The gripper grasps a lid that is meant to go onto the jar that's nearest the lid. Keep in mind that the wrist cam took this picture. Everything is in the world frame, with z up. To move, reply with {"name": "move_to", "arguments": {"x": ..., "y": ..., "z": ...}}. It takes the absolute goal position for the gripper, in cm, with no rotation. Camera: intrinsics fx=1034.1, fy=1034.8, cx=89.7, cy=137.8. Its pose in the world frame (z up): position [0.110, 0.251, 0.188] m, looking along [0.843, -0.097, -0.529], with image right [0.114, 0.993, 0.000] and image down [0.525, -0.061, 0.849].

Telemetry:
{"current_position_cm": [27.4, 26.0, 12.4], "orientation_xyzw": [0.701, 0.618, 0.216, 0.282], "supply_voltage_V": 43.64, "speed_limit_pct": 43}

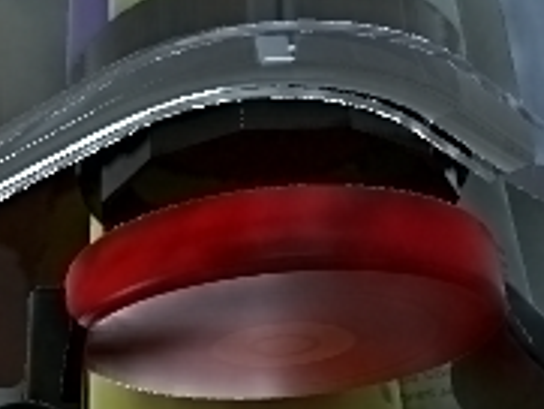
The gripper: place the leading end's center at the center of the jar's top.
{"name": "move_to", "arguments": {"x": 27.9, "y": 26.1, "z": 11.3}}
